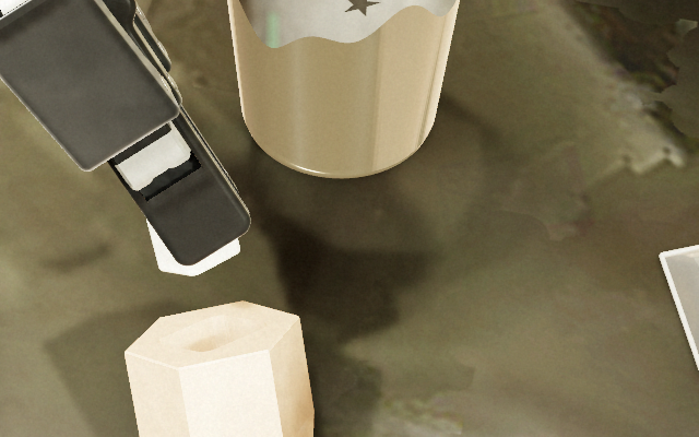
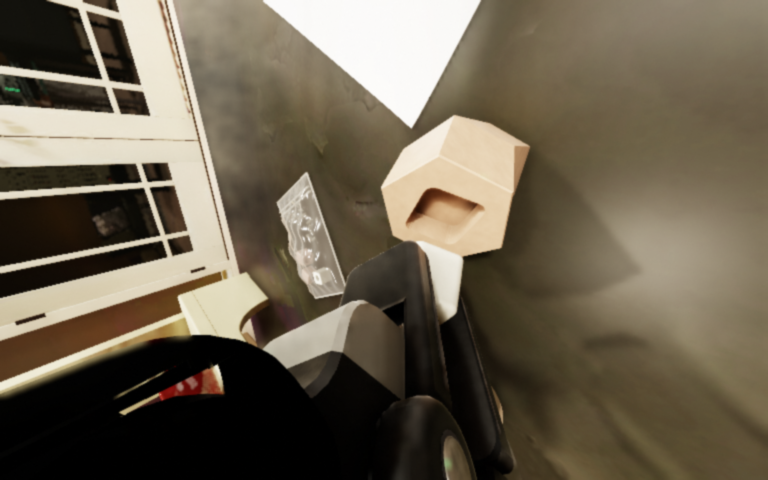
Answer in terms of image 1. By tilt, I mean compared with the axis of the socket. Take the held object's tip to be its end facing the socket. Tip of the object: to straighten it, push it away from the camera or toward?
Toward
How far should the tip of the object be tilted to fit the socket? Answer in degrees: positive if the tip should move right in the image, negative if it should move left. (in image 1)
-4°
